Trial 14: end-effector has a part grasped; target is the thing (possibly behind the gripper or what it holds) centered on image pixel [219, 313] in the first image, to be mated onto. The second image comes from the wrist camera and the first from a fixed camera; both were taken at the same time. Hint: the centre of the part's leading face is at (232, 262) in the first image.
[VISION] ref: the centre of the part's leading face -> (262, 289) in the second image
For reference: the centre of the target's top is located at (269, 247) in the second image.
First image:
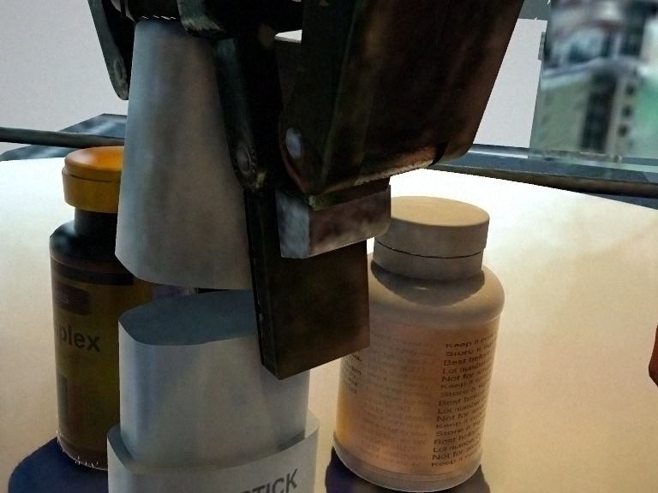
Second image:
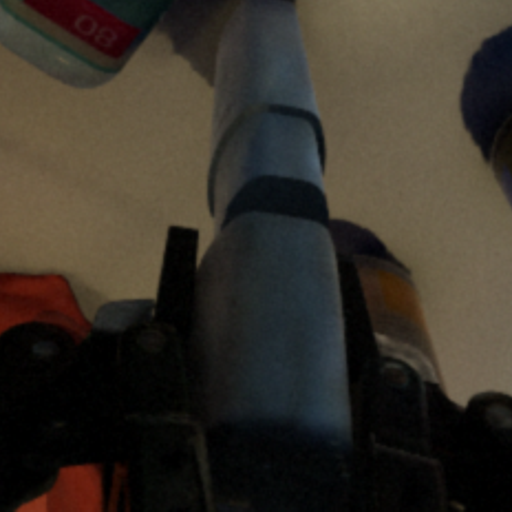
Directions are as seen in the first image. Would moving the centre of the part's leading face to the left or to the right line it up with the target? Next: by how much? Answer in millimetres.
Left, 2.4 mm
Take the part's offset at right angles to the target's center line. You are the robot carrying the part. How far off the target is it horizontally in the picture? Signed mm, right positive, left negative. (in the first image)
+2.4 mm
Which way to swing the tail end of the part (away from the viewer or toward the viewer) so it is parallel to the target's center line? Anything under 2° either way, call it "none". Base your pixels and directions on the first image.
none
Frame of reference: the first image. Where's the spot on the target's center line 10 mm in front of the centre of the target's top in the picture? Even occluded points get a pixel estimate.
(220, 268)
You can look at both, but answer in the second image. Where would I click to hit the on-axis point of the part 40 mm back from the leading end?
(259, 474)
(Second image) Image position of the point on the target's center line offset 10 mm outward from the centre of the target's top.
(271, 278)
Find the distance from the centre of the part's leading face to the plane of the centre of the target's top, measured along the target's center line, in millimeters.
11.5 mm
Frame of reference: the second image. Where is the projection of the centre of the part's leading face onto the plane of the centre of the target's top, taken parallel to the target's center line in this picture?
(260, 252)
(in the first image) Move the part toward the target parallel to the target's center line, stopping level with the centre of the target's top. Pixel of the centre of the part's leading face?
(231, 315)
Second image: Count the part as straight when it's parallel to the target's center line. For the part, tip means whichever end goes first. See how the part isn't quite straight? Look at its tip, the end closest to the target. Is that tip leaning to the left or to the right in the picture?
Right
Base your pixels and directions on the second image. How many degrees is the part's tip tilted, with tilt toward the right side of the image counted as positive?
3°
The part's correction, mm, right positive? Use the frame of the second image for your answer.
2.1 mm
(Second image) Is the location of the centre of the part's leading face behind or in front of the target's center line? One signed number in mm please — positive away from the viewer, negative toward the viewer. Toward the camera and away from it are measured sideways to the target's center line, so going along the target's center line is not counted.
1.5
